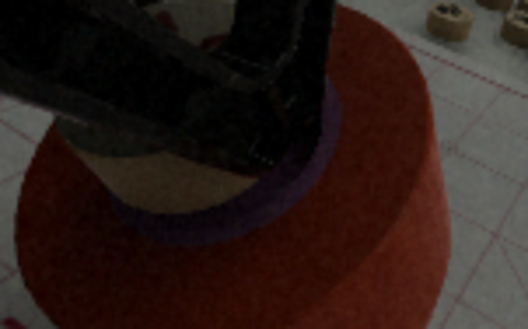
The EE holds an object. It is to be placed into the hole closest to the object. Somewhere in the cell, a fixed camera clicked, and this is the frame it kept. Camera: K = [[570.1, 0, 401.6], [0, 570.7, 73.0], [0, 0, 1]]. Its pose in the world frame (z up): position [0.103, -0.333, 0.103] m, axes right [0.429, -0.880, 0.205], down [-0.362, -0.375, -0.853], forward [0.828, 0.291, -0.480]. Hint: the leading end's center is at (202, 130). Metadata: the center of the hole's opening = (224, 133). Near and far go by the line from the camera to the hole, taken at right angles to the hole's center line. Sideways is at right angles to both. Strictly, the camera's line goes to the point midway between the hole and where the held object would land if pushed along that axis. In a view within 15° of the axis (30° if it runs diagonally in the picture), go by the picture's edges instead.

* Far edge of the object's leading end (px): (167, 77)
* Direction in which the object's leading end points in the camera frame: [0.10, 0.66, 0.74]
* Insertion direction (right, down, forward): [0.14, 0.66, 0.74]

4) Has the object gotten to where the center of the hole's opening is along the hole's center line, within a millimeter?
No
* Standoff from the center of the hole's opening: 4.0 mm
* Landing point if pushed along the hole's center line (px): (214, 147)

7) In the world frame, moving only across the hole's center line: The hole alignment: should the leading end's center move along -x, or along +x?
+x

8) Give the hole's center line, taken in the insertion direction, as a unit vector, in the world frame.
[0.44, -0.15, -0.89]

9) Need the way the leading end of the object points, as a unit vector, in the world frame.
[0.42, -0.12, -0.90]

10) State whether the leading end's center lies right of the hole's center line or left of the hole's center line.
Left

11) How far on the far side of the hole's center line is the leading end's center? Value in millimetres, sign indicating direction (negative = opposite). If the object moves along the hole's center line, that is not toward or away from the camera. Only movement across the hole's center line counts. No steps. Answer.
-1.3
